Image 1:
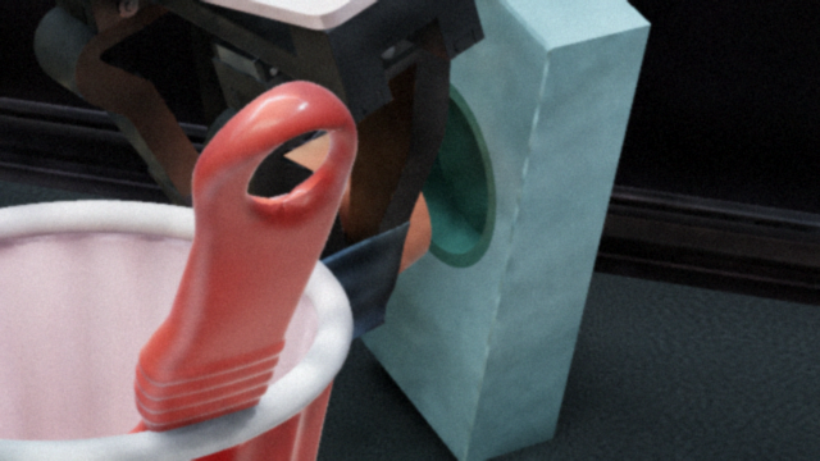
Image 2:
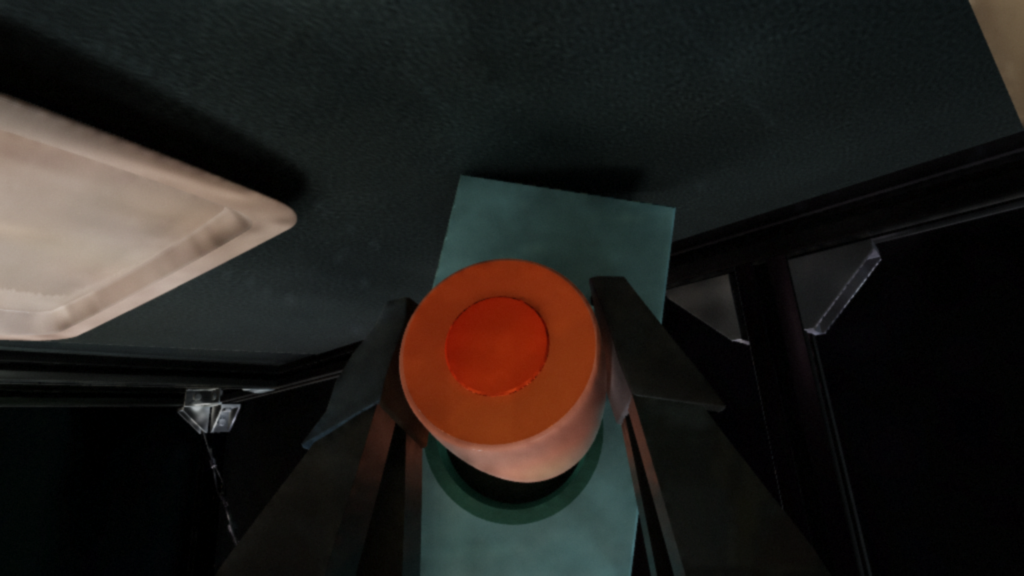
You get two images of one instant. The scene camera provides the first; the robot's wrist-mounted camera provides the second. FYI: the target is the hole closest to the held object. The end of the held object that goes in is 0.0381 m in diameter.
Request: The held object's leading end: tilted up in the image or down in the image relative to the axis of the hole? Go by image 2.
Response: down

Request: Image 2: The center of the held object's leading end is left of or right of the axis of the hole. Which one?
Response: right

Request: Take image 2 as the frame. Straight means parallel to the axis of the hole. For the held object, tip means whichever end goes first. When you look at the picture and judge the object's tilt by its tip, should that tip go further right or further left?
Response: The tip should go further left.

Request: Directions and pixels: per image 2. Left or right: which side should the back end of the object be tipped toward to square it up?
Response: Right

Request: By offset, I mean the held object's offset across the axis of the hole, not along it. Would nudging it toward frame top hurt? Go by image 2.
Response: Yes

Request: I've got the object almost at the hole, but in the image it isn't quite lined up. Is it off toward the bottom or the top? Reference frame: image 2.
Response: top
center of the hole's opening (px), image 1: [440, 169]
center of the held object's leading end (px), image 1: [384, 191]
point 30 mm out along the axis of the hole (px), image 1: [331, 197]
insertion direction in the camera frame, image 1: [0.85, -0.23, 0.47]
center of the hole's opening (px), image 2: [512, 425]
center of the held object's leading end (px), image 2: [527, 404]
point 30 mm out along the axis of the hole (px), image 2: [504, 423]
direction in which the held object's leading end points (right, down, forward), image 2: [0.17, 0.47, 0.87]
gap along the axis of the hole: 12.7 mm
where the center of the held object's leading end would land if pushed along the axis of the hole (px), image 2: [529, 407]
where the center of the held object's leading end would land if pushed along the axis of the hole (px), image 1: [429, 179]

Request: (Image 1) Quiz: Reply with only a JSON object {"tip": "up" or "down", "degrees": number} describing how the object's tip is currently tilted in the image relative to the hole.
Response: {"tip": "up", "degrees": 13.6}

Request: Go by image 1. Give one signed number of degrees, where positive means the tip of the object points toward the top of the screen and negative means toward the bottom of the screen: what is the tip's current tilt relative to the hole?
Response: 13.6
